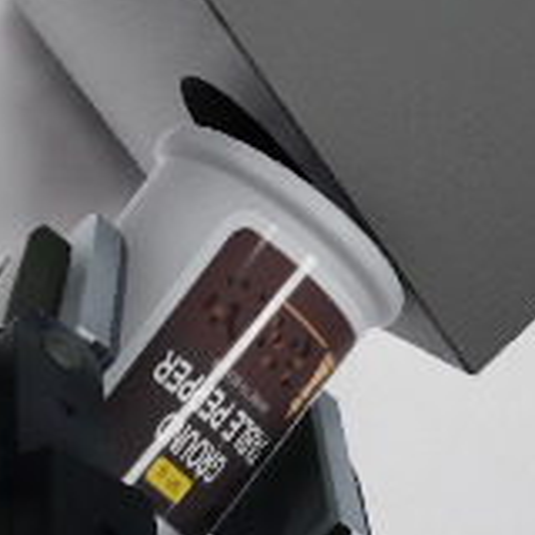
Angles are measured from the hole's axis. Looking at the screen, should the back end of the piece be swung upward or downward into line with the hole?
upward

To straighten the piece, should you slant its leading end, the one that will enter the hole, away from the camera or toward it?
toward

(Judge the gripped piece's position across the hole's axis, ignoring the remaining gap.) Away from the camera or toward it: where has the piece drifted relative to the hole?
Toward it

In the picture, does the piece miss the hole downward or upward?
It misses downward in the picture.

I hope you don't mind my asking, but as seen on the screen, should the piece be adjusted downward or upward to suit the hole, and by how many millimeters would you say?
Upward, 5.7 mm

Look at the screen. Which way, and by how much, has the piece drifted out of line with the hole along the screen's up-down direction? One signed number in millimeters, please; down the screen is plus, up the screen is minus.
+5.7 mm
